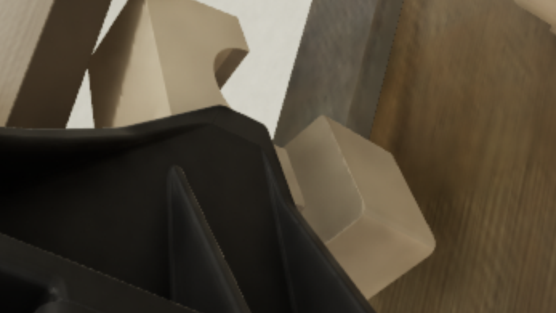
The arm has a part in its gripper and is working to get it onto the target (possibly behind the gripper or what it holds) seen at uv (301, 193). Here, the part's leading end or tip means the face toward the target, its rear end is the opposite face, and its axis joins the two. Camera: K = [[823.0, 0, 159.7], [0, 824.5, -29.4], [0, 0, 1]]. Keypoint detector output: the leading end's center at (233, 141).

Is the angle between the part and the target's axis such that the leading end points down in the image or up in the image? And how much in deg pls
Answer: Up, 8°
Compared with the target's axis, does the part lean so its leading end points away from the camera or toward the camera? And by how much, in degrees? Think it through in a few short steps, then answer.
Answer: If it were straight, the part would be seen about 50° from end-on
It's seen about 59° from end-on
Its rear end leans 59 - 50 = 9° away from the camera, so its leading end points toward the camera
Answer: Toward, 9°
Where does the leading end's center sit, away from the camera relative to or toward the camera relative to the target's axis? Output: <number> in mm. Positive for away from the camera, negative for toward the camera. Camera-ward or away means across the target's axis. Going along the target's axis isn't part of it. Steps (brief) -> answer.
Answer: Leading end at (233, 141), target at (301, 193)
Gap along the axis ≈ 23.2 mm
Pushed straight on, it lands at (298, 174)
Its miss has a component of 10.9 px away from the camera
Scale that way ≈ 2.98 px/mm
Offset = 10.9 / 2.98 = 3.7 mm
Answer: 3.7
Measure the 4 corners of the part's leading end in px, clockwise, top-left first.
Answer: (238, 16), (307, 206), (228, 293), (181, 94)
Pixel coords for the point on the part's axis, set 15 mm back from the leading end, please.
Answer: (179, 123)
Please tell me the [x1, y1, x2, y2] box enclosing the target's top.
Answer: [245, 111, 368, 280]
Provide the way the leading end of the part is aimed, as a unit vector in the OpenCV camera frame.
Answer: [0.86, 0.34, 0.38]
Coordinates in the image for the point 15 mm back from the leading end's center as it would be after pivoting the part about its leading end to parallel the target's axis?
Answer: (187, 118)
